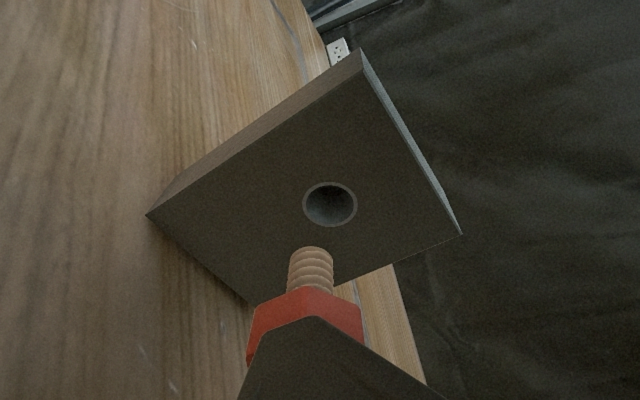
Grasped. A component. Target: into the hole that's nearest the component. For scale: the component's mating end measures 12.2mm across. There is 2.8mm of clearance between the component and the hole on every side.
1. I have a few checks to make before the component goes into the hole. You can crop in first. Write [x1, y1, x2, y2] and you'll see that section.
[160, 150, 410, 400]
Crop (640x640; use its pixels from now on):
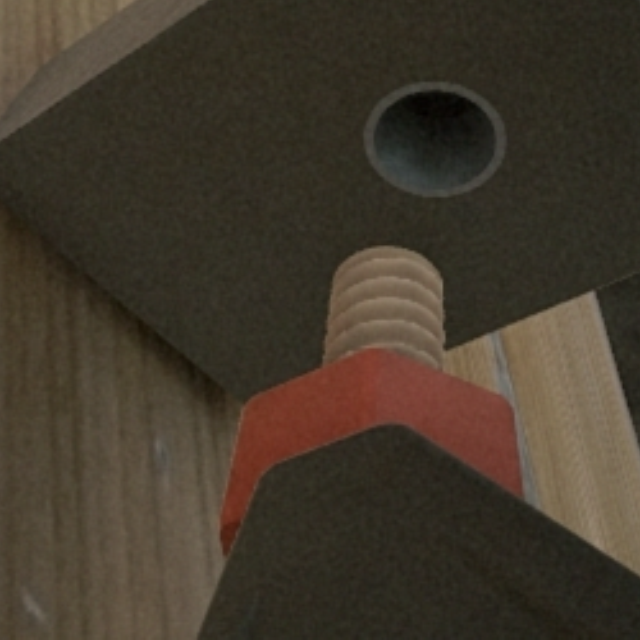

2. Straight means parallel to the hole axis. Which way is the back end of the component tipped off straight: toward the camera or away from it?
The back end is tipped toward the camera.

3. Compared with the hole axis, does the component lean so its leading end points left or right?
left

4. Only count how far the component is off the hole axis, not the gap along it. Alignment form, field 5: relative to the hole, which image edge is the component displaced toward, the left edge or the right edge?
Left edge

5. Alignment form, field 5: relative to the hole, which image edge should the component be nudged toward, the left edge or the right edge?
Right edge

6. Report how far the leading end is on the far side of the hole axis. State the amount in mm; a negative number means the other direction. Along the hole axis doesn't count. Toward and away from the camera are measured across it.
-4.3
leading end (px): [387, 283]
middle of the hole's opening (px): [434, 142]
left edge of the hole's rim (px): [373, 136]
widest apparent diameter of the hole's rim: 122 px
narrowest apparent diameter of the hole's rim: 99 px
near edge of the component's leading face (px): [390, 240]
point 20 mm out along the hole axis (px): [429, 235]
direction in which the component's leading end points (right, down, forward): [0.01, -0.53, 0.85]
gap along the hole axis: 33.2 mm
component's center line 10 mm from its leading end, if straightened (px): [379, 354]
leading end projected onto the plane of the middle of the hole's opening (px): [406, 115]
